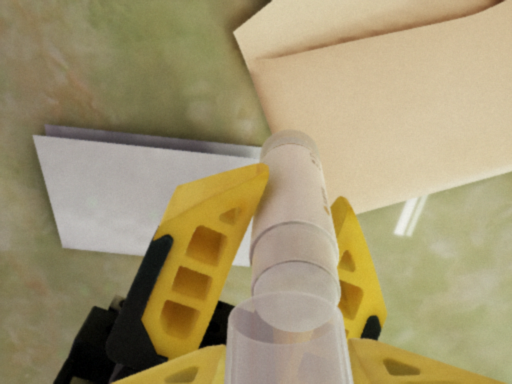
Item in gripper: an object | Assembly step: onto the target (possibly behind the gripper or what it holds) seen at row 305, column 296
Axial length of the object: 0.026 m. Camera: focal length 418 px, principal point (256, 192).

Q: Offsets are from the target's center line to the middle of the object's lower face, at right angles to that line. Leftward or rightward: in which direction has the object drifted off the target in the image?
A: Leftward
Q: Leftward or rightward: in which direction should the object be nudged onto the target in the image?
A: Rightward
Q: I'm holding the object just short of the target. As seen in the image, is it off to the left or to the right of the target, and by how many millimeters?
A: To the left, 2.9 mm
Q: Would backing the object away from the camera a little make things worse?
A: No
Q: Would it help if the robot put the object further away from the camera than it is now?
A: Yes
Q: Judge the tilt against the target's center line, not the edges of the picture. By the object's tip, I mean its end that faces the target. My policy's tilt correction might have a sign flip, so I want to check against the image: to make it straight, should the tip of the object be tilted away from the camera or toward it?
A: The tip should be tilted away from the camera.
